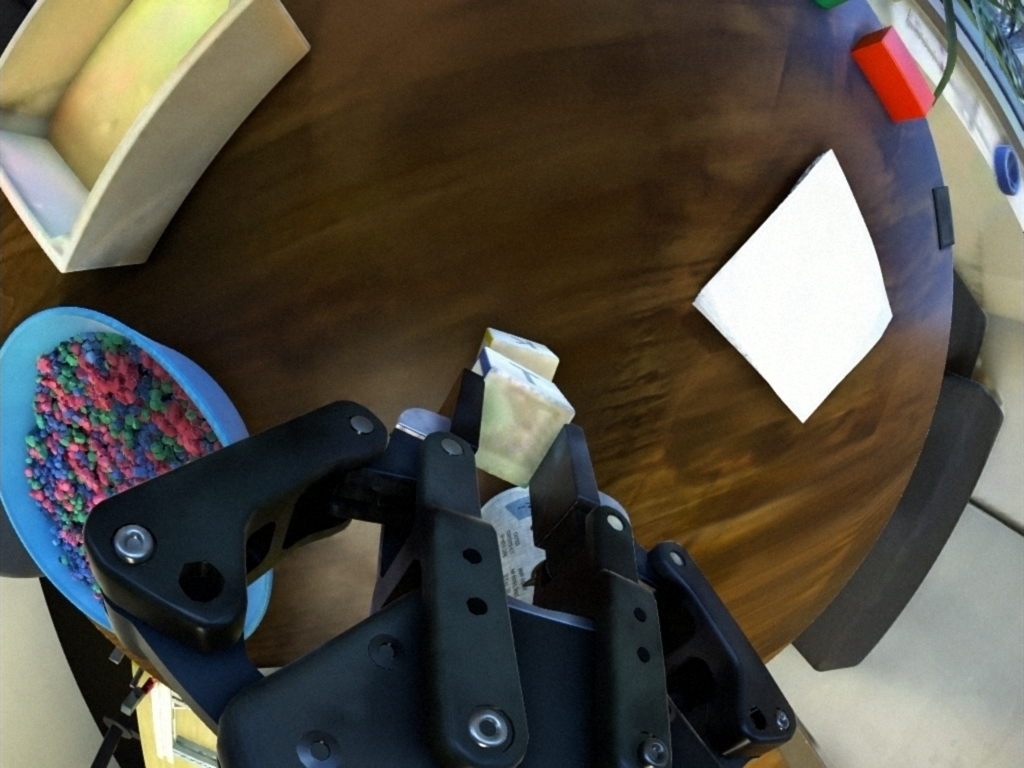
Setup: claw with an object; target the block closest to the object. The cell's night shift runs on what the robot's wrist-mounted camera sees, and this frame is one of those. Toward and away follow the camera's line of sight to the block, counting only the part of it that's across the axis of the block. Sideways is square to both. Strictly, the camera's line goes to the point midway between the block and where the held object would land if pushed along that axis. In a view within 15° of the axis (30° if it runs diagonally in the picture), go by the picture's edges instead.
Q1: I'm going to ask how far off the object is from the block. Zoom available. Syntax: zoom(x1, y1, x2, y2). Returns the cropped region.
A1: zoom(400, 240, 660, 500)
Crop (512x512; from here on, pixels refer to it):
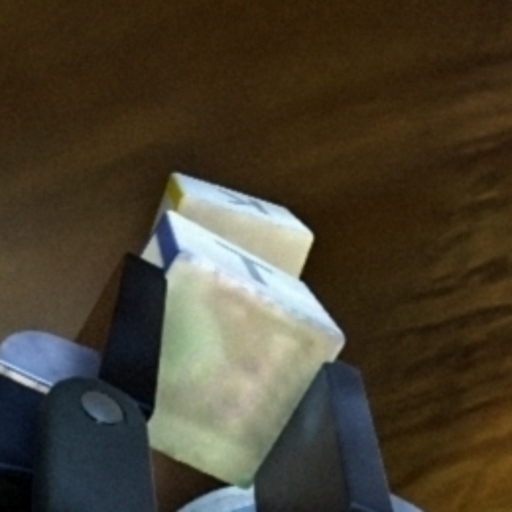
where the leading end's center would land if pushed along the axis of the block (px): (183, 282)
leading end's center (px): (196, 315)
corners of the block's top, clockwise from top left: (182, 191), (317, 234), (269, 362), (137, 325)
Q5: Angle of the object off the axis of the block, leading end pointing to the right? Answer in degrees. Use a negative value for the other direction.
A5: 0
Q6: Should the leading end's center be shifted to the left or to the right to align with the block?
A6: right
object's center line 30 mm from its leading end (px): (217, 375)
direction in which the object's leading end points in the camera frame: [-0.13, -0.27, 0.95]
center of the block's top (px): (227, 279)
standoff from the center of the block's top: 21.9 mm
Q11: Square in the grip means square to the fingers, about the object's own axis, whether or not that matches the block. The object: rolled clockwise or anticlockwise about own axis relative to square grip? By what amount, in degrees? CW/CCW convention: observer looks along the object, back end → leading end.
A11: clockwise, 1°
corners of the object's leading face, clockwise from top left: (164, 206), (306, 283), (225, 416), (85, 346)
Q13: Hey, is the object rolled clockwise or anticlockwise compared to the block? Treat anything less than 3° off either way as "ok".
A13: clockwise
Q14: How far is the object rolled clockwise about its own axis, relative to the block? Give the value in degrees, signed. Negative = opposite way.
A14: 11
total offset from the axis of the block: 9.1 mm
